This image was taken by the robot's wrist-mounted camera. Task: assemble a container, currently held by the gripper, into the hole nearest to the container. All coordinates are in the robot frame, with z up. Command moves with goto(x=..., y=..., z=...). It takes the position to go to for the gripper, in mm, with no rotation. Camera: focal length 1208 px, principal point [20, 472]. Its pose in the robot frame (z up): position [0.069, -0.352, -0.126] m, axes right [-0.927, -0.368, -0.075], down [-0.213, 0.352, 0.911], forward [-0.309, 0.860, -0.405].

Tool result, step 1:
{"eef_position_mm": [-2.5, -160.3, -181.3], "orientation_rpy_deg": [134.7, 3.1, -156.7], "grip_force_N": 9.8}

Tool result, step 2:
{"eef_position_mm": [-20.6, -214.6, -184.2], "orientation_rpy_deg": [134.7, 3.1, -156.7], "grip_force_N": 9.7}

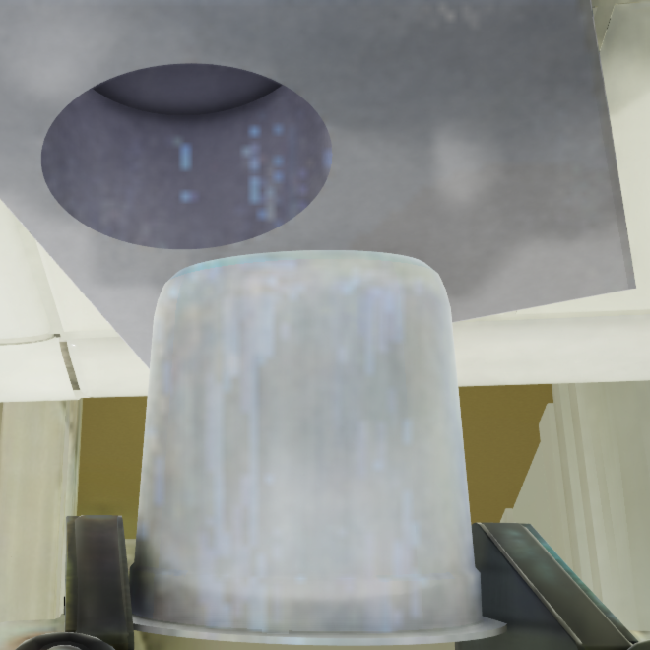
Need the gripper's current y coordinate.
-214.6
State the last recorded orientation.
[134.7, 3.1, -156.7]
